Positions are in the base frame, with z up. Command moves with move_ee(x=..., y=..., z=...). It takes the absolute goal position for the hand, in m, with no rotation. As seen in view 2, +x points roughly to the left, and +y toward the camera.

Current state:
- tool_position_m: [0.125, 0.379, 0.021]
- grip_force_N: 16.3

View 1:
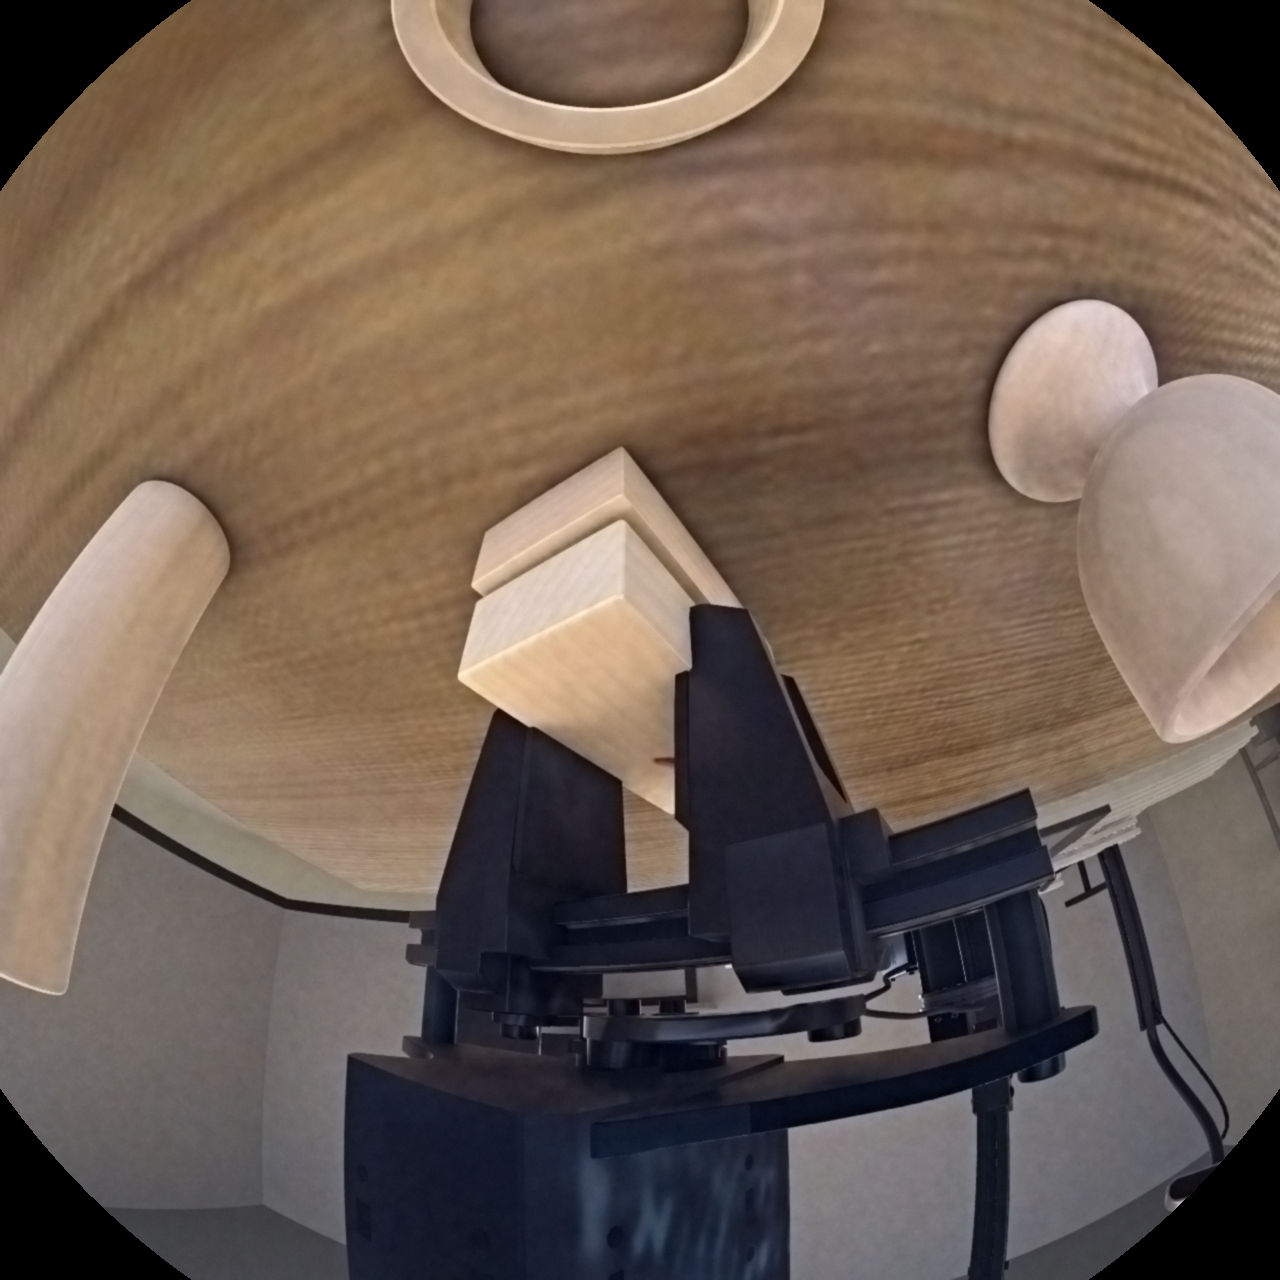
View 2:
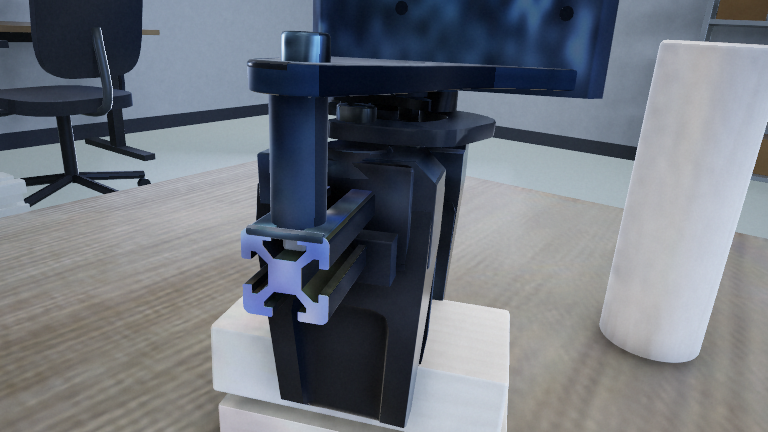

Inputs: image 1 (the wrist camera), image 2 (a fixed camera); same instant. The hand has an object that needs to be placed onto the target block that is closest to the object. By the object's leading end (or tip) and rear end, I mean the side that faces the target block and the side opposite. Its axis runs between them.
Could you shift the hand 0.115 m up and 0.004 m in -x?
move_ee(x=0.121, y=0.379, z=0.136)
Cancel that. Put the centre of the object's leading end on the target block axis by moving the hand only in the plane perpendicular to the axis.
move_ee(x=0.123, y=0.380, z=0.021)
